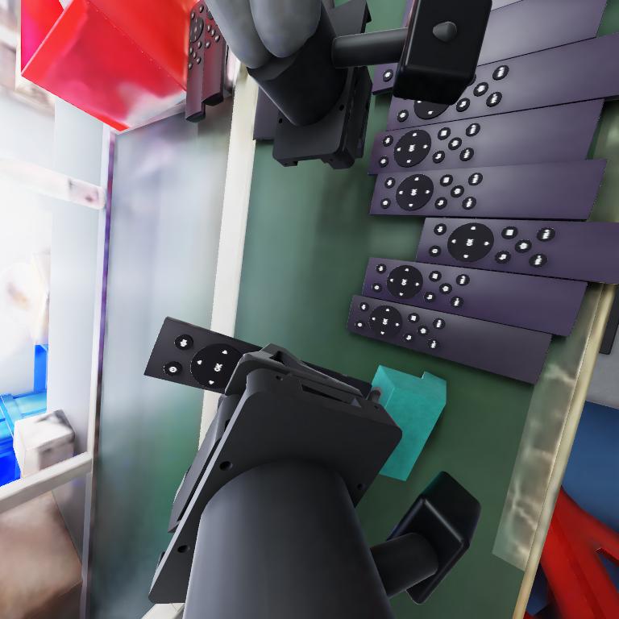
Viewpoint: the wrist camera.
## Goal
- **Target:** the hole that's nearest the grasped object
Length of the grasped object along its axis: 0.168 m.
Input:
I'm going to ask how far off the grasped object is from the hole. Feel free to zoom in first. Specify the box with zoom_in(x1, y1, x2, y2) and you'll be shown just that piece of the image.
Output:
zoom_in(190, 240, 460, 510)
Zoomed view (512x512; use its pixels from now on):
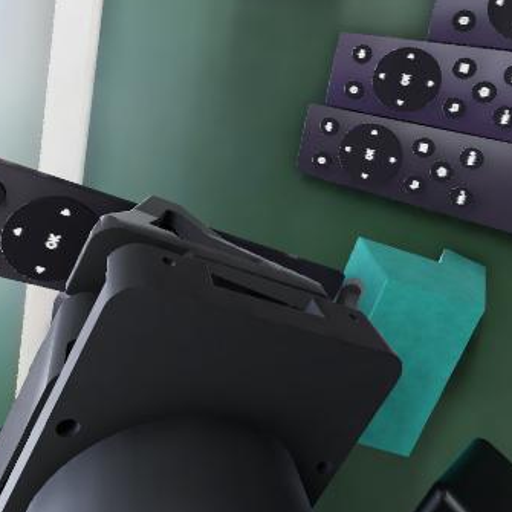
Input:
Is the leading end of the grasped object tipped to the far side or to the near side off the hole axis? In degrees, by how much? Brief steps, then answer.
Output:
If it were straight, the grasped object would be seen about 69° from end-on
It's seen about 52° from end-on
Its rear end leans 69 - 52 = 17° to the near side, so its leading end points to the far side
Answer: 17° to the far side
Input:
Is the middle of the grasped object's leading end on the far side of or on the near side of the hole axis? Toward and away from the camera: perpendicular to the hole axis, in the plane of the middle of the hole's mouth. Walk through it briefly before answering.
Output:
Leading end at (317, 304), hole at (337, 323)
Gap along the axis ≈ 9.3 mm
Pushed straight in, it lands at (335, 310)
Its miss has a component of 3.9 px to the far side
Scale that way ≈ 0.89 px/mm
Offset = 3.9 / 0.89 = 4.4 mm
Answer: far side
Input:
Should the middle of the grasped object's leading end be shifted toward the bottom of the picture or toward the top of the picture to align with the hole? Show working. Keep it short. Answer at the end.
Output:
Leading end at (317, 304), hole at (337, 323)
Gap along the axis ≈ 9.3 mm
Pushed straight in, it lands at (335, 310)
Its miss has a component of 12.7 px toward the top of the picture
Scale that way ≈ 2.23 px/mm
Offset = 12.7 / 2.23 = 5.7 mm
Answer: down
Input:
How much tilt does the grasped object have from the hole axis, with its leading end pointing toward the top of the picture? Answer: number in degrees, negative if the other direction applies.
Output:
1
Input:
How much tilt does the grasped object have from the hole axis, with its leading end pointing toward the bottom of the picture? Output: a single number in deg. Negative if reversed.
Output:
-1
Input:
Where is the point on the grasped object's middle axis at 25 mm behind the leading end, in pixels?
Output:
(274, 292)
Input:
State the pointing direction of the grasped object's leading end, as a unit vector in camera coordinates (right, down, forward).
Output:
[0.86, 0.37, 0.35]
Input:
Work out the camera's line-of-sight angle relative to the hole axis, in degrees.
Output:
66
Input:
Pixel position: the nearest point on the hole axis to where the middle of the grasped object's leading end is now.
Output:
(318, 318)
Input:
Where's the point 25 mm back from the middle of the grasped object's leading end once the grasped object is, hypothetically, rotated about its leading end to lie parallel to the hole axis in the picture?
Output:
(268, 289)
